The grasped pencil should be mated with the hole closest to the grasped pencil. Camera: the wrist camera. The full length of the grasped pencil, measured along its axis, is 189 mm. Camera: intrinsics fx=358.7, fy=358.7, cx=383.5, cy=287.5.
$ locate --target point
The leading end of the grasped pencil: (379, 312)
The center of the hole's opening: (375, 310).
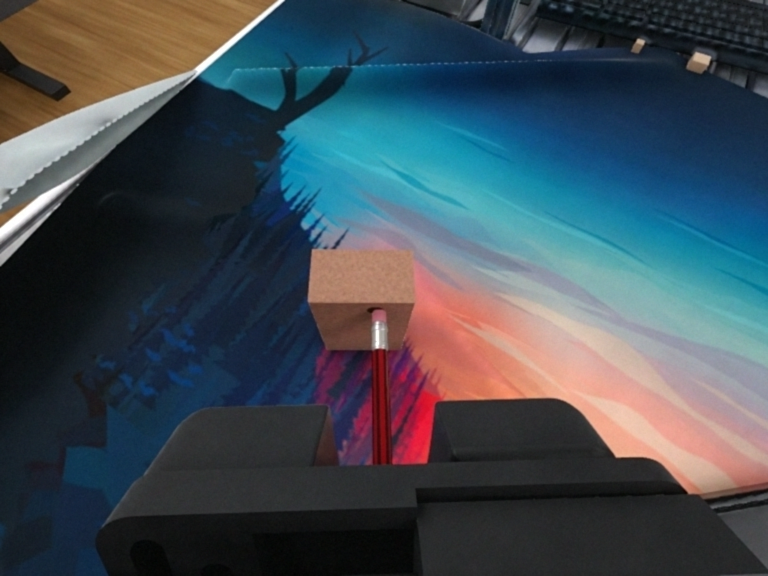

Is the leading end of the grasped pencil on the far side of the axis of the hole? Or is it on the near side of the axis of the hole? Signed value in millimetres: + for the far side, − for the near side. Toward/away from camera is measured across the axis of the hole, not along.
0.7
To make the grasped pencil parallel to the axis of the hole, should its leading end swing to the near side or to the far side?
Near side
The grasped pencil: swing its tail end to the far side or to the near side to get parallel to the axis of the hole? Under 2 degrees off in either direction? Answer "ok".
Far side
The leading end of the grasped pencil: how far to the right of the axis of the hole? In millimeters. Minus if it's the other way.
2.0
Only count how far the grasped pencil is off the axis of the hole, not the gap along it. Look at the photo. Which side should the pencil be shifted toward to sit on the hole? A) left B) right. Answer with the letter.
A
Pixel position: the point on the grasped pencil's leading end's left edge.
(372, 312)
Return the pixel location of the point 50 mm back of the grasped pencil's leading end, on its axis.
(381, 409)
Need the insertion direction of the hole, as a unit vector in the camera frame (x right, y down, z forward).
[-0.01, -0.91, 0.42]
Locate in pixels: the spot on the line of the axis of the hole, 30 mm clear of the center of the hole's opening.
(375, 367)
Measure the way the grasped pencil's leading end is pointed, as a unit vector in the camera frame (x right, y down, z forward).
[-0.03, -0.85, 0.53]
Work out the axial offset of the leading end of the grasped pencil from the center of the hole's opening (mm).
0.7 mm
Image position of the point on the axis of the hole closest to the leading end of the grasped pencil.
(375, 311)
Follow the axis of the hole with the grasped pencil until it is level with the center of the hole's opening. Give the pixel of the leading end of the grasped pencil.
(379, 310)
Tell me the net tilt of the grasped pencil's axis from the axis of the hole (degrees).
7 degrees
